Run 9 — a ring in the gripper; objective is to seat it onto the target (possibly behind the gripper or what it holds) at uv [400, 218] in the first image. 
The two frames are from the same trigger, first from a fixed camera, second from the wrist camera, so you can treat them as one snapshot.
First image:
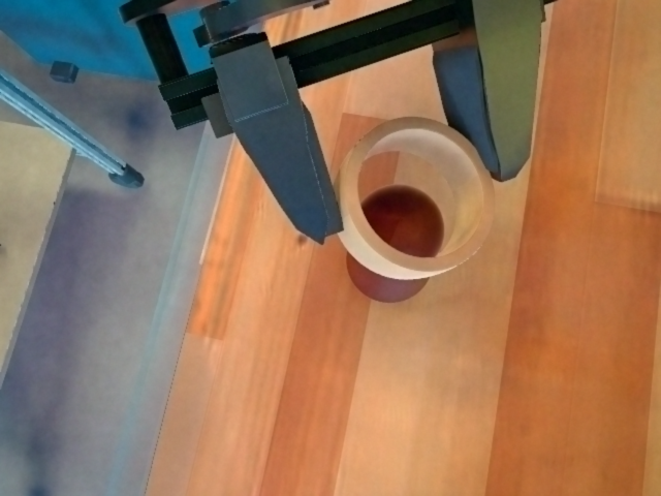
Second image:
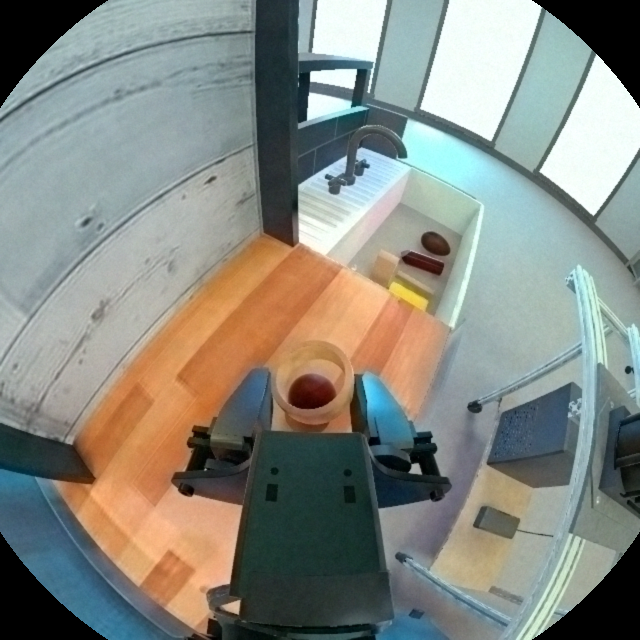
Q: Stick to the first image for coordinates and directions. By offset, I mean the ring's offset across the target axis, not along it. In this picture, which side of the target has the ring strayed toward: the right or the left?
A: It has strayed toward the left.

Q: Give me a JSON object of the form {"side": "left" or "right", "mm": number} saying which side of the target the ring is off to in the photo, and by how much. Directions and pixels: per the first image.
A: {"side": "left", "mm": 1}

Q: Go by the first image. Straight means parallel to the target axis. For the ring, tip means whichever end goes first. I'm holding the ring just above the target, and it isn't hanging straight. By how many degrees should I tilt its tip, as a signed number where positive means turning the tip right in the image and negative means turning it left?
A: 16°

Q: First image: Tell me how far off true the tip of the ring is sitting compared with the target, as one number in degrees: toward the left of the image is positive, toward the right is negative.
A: 16°
